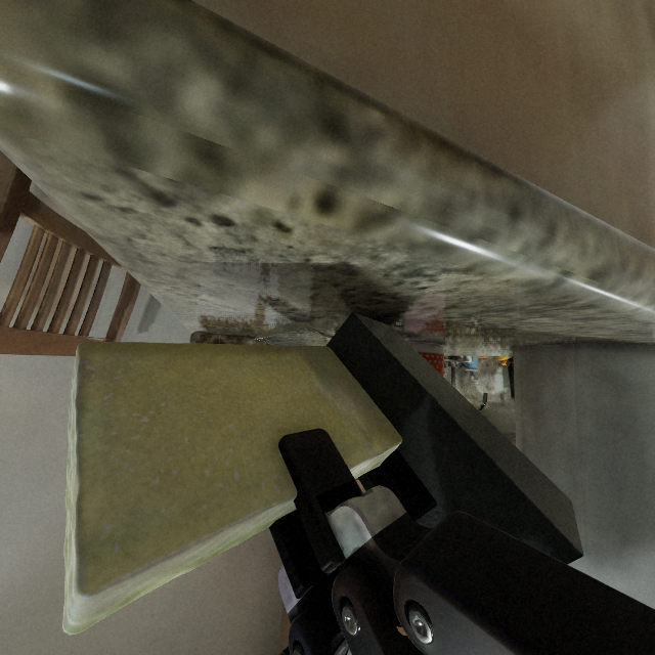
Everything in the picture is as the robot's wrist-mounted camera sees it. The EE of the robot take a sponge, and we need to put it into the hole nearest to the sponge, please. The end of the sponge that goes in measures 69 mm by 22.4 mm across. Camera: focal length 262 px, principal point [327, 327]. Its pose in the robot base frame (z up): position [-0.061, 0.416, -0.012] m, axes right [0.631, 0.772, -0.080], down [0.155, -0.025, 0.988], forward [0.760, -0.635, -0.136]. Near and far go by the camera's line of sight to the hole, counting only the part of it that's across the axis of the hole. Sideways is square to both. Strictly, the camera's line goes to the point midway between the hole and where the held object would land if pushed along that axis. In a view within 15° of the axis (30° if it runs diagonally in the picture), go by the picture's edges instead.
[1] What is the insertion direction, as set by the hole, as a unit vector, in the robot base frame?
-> [1.00, 0.00, 0.00]
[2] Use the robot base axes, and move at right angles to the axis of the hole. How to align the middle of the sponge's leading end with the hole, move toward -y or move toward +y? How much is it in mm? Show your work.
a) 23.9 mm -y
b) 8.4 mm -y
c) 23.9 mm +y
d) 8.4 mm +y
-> Move toward the bottom of the picture ≈ 30.3 mm, along [0.00, 0.39, 0.92]
Move away from the viewer ≈ 3.7 mm, along [0.00, -0.92, 0.39]
y: 30.3 × 0.39 + 3.7 × -0.92 = 8.4 mm
Answer: d
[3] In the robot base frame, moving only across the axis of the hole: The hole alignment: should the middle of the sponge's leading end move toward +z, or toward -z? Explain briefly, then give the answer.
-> Move toward the bottom of the picture ≈ 30.3 mm, along [0.00, 0.39, 0.92]
Move away from the viewer ≈ 3.7 mm, along [0.00, -0.92, 0.39]
z: 30.3 × 0.92 + 3.7 × 0.39 = 29.3 mm
Answer: +z
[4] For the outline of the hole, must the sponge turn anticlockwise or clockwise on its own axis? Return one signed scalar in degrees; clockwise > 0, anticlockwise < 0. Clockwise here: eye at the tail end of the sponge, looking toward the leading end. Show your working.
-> Across its leading end, its midline runs from [321, 358] to [392, 452]
Matched to the hole, that would run from [321, 357] to [391, 453]
So it's rolled about 1° anticlockwise
Answer: 1
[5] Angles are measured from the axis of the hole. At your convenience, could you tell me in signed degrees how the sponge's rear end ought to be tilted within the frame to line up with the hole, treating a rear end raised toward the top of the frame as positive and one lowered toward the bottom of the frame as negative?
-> +3°
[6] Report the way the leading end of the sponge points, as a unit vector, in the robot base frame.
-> [0.99, 0.07, -0.08]
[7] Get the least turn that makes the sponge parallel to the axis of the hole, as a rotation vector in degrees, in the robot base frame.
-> [0, -5, -4]
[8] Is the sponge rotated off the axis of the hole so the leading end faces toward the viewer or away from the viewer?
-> Toward
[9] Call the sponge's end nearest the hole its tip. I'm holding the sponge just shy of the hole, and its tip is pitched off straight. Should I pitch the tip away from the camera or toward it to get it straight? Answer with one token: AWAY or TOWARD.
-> AWAY
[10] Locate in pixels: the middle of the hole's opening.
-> [374, 452]
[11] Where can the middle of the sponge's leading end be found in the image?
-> [352, 399]
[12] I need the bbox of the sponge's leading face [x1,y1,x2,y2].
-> [313, 345, 405, 465]
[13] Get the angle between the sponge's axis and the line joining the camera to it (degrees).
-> 39°
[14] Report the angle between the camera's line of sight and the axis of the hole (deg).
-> 32°
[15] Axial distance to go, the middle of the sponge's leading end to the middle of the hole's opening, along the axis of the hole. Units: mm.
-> 14.5 mm
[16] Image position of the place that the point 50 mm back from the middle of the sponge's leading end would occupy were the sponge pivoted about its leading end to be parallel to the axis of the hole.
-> [286, 405]
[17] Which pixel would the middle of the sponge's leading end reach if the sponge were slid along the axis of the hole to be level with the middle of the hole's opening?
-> [365, 398]
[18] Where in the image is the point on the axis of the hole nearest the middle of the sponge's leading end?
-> [361, 458]
